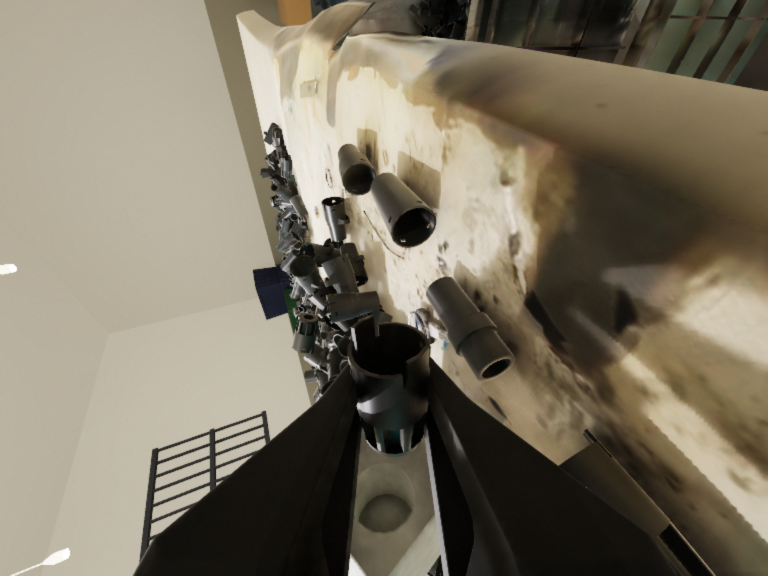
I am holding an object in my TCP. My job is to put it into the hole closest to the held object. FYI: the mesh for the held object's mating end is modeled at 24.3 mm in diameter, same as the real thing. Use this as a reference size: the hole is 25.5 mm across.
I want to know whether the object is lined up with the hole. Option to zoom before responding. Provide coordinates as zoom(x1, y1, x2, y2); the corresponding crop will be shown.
zoom(180, 236, 520, 576)
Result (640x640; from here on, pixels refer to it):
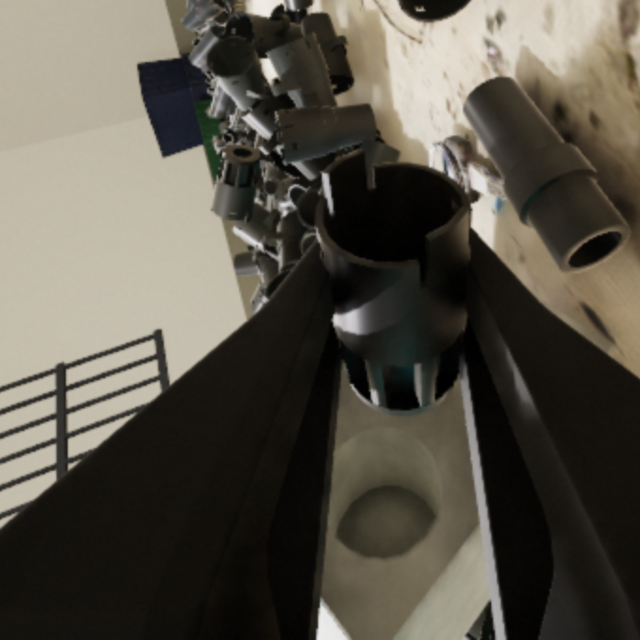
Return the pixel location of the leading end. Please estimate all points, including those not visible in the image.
[402, 362]
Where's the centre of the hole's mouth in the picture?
[381, 487]
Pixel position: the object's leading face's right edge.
[459, 356]
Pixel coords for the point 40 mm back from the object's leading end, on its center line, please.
[392, 200]
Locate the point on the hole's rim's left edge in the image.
[321, 494]
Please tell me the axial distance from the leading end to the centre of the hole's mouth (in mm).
33 mm
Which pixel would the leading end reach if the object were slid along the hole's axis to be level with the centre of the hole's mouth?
[409, 457]
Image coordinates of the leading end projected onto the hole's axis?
[370, 392]
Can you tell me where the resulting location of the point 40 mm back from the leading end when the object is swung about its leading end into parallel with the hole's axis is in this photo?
[391, 201]
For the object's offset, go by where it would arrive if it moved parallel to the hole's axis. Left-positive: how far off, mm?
-7 mm
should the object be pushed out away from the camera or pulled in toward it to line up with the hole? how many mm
pulled in toward the camera, 5 mm
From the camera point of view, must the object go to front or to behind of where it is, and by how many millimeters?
To front, 5 mm
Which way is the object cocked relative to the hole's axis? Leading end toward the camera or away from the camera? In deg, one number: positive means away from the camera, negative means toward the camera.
0
